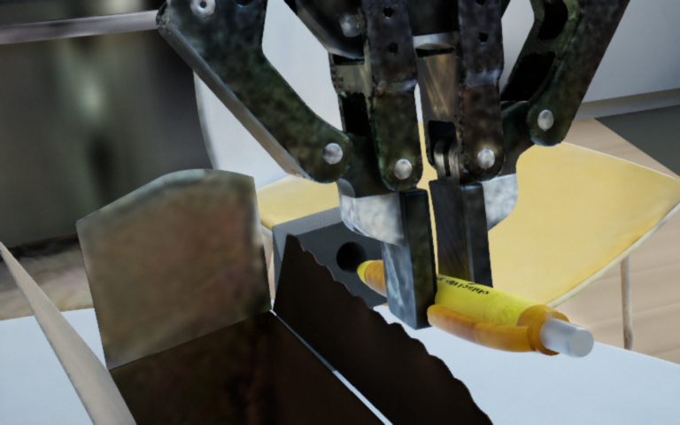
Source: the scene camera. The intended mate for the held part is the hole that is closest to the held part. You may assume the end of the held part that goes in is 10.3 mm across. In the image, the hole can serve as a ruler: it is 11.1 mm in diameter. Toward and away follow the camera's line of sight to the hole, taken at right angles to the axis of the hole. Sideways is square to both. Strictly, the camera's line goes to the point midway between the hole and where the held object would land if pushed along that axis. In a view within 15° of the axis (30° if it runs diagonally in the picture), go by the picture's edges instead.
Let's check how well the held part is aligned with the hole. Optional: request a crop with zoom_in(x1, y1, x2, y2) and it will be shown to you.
zoom_in(310, 210, 410, 310)
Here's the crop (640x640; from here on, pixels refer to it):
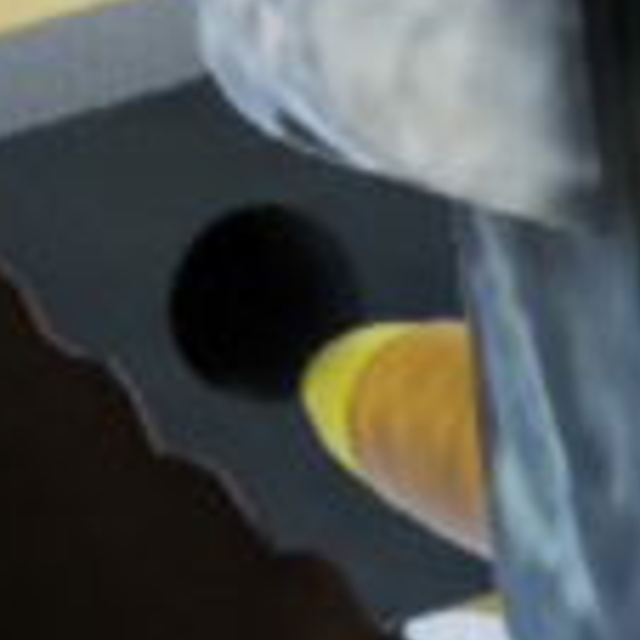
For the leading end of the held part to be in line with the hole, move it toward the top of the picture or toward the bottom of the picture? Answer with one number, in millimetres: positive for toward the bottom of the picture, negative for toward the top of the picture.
-2.5
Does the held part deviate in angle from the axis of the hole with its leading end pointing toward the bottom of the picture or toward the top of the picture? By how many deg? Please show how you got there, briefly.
Leading end at (345, 386)
10 mm back along its center line: (407, 407)
If it were straight, that would be at (404, 411)
The difference has a component of 5.4 px toward the top of the picture
At about 19.14 px/mm, that's 5.4 / 19.14 = 0.3 mm
Its tail end leans asin(0.3 / 10) = 2° that way, so its leading end points toward the bottom of the picture
So: Down, 2 degrees
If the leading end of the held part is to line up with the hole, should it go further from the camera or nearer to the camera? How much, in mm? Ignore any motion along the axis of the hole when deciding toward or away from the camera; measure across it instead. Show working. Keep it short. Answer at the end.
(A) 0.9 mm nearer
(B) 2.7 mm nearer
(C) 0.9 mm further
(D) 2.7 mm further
Leading end at (345, 386), hole at (266, 304)
Gap along the axis ≈ 9.7 mm
Pushed straight in, it lands at (292, 363)
Its miss has a component of 46.3 px further from the camera
Scale that way ≈ 17.1 px/mm
Offset = 46.3 / 17.1 = 2.7 mm
So: B
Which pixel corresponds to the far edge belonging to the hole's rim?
(354, 341)
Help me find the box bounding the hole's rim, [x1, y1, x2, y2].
[170, 204, 361, 404]
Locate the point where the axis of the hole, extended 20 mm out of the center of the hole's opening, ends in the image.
(379, 349)
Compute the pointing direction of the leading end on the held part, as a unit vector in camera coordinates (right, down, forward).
[-0.30, -0.05, 0.95]
